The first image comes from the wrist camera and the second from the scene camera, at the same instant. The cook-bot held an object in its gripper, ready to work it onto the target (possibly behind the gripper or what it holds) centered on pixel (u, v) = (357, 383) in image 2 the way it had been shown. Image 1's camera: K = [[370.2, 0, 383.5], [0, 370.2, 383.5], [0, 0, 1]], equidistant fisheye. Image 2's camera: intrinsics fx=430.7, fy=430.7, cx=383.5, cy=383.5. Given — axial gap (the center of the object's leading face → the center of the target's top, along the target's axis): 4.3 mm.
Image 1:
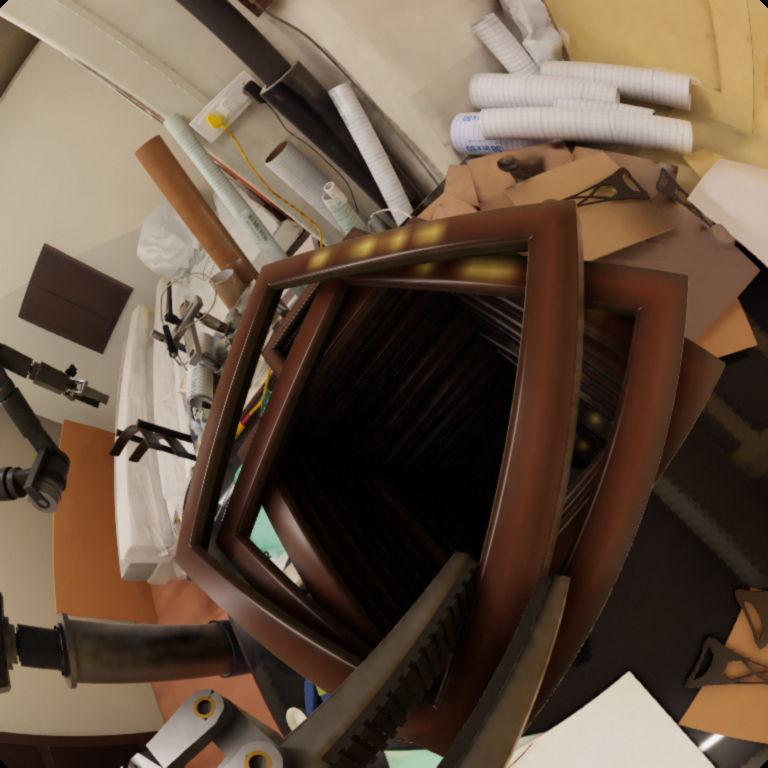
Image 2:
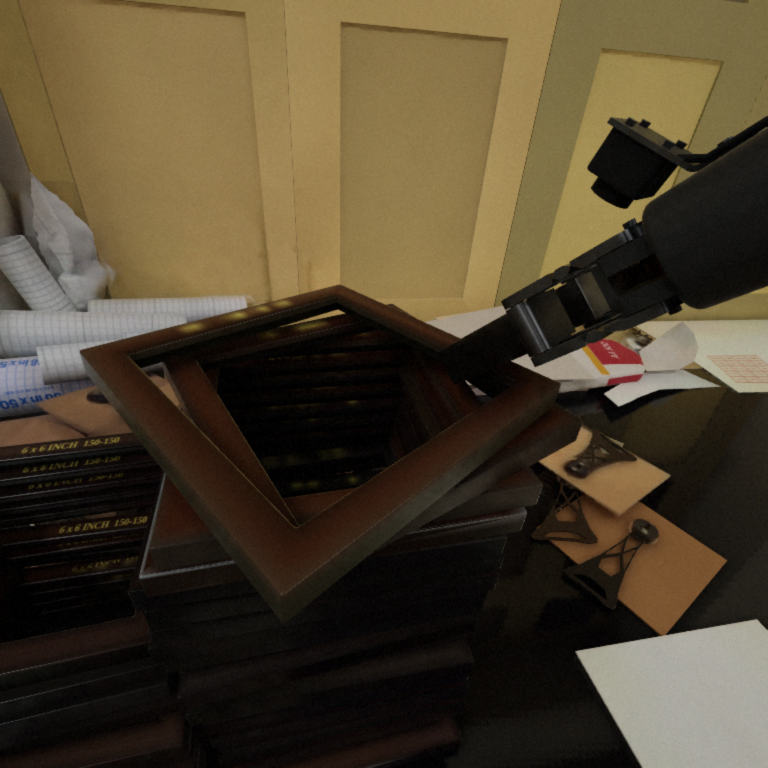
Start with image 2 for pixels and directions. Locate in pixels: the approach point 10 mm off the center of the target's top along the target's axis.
(358, 368)
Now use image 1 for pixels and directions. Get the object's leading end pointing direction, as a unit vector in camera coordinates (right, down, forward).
[0.55, 0.33, 0.76]
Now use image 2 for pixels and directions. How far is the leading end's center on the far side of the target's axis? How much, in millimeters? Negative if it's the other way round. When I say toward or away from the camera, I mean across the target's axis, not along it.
-13.1
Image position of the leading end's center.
(324, 390)
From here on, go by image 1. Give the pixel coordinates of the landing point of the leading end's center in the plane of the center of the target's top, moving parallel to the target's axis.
(347, 441)
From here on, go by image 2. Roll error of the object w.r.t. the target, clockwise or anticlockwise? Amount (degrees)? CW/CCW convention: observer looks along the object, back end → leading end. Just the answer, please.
11° anticlockwise
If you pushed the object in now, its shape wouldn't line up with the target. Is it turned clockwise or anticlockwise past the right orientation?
It's turned anticlockwise past it.
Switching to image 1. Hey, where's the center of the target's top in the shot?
(390, 455)
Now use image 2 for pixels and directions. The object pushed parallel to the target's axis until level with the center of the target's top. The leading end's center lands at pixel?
(324, 396)
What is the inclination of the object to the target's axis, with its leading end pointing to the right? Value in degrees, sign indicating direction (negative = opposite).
-1
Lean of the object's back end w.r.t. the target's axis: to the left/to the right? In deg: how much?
1° right
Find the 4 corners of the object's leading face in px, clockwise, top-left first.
(86, 374), (339, 301), (554, 405), (284, 626)
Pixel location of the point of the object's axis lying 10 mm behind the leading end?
(324, 374)
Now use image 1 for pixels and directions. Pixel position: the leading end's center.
(340, 439)
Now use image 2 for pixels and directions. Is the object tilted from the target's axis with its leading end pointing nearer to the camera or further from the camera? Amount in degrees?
0°
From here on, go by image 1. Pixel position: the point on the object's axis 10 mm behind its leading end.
(323, 433)
